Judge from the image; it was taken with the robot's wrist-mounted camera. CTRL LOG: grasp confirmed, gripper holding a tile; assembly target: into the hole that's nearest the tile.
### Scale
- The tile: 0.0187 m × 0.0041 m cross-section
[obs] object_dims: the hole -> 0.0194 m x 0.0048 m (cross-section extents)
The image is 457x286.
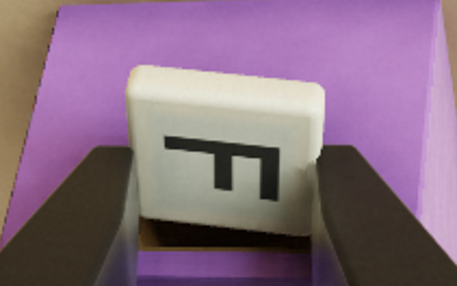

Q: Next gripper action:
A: Tilt the tile's tail end 13 degrees to the left and 3 degrees nearer to the camera, pivoting on its leading end. Then push it straight in.

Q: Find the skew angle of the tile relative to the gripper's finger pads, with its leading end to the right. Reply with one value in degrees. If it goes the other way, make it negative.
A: 0

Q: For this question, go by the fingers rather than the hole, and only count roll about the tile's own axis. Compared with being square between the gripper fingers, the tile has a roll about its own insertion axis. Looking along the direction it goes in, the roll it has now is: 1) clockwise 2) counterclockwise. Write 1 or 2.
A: 1

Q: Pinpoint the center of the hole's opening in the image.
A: (229, 227)

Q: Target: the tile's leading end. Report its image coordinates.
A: (226, 215)

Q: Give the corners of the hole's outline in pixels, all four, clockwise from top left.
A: (144, 208), (323, 208), (318, 248), (137, 246)

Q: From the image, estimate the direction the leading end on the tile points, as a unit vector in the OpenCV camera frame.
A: [0.01, 0.65, 0.76]

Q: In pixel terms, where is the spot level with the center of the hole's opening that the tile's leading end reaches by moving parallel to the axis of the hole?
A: (231, 230)

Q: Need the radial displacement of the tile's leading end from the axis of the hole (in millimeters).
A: 0 mm
